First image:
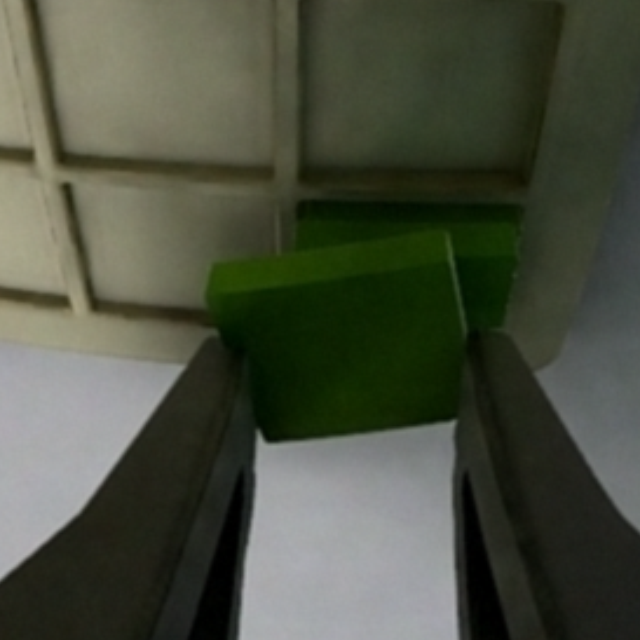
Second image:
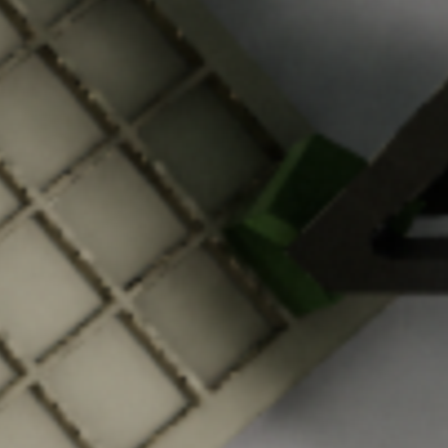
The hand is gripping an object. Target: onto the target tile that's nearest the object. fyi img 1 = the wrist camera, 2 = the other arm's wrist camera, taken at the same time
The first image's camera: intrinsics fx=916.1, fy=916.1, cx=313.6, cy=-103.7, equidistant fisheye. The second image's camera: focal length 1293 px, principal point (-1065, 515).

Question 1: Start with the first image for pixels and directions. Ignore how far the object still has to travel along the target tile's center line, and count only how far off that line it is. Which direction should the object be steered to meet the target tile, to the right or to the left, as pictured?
It should be steered to the right.
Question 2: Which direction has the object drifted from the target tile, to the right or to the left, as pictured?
It has drifted to the left.
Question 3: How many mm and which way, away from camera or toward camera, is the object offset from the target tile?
5.9 mm toward the camera.
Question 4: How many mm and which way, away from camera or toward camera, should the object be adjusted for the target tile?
5.9 mm away from the camera.
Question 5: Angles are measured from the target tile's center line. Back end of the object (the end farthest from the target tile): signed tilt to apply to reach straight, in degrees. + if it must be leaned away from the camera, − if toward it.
9°
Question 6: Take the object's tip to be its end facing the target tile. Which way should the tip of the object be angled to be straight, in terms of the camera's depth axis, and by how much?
Toward the camera, 9°
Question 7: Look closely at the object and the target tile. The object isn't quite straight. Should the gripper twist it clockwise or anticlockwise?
clockwise
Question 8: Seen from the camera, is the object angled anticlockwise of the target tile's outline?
Yes
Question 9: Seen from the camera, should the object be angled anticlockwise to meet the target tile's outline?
No
